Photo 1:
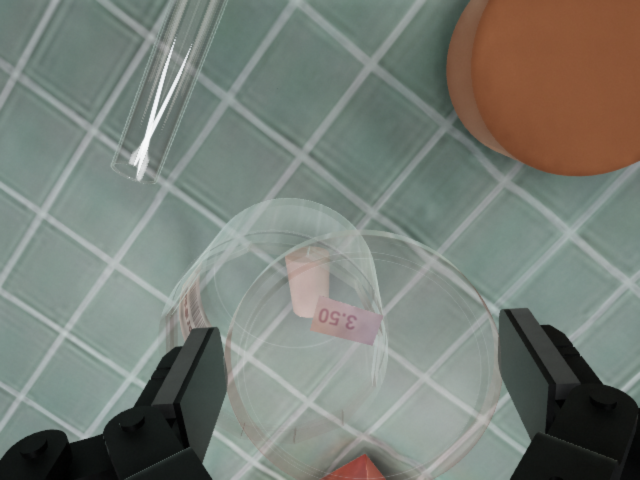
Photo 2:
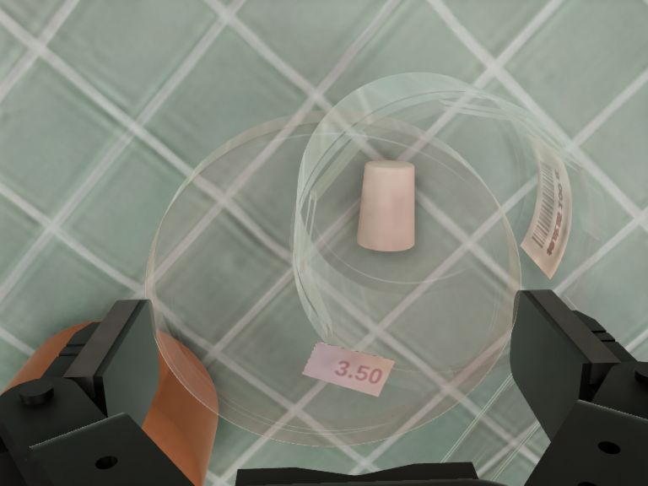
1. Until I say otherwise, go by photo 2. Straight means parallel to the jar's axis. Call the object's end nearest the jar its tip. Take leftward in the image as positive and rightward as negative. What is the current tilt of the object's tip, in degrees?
-2°

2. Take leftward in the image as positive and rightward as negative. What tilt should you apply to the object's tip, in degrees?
2°

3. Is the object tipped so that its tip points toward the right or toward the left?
Its tip points toward the right.

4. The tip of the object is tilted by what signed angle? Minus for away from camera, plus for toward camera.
+6°

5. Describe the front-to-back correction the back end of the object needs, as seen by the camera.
Leaning toward the camera

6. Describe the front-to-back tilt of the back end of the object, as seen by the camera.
Leaning away from the camera

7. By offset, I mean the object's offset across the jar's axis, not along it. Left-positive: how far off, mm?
29 mm

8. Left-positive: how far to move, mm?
-29 mm
